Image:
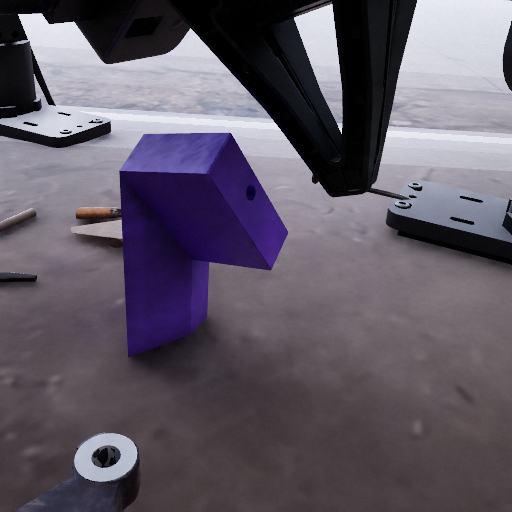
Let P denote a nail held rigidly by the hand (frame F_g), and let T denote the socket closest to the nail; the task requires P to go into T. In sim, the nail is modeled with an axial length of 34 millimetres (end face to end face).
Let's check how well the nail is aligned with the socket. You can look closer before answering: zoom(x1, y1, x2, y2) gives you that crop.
zoom(200, 50, 400, 250)
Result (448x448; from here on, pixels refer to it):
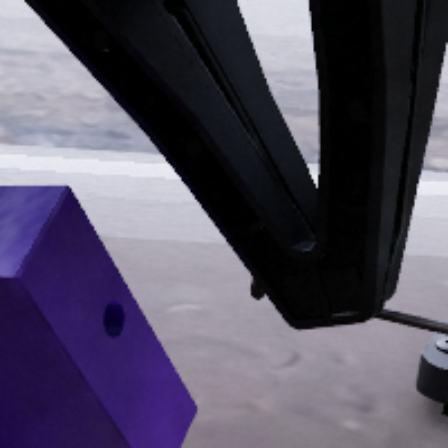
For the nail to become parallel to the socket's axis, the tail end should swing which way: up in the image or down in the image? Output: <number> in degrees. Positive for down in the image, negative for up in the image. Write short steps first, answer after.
Leading end at [257, 285]
20 mm back along its center line: [379, 313]
If it were straight, that would be at [384, 289]
The difference has a component of 24.1 px down in the image
At about 7.17 px/mm, that's 24.1 / 7.17 = 3.4 mm
Its tail end leans asin(3.4 / 20) = 10° that way, so its leading end points up in the image
Final answer: -10
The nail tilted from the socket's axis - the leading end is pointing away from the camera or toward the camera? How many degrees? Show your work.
Leading end at [257, 285]
20 mm back along its center line: [379, 313]
If it were straight, that would be at [384, 289]
The difference has a component of 1.8 px toward the camera
At about 2.73 px/mm, that's 1.8 / 2.73 = 0.7 mm
Its tail end leans asin(0.7 / 20) = 2° that way, so its leading end points away from the camera
Final answer: Away, 2 degrees
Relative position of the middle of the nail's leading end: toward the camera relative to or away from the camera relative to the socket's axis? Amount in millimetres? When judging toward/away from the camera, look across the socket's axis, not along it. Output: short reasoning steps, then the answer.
Leading end at [257, 285], socket at [114, 319]
Gap along the axis ≈ 22.2 mm
Pushed straight in, it lands at [133, 281]
Its miss has a component of 17.2 px away from the camera
Scale that way ≈ 3.5 px/mm
Offset = 17.2 / 3.5 = 4.9 mm
Final answer: Away, 4.9 mm
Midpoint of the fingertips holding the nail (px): [330, 303]
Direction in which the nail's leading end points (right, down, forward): [-0.80, -0.27, 0.54]
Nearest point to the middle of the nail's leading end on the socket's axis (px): [239, 325]
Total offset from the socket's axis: 7.8 mm
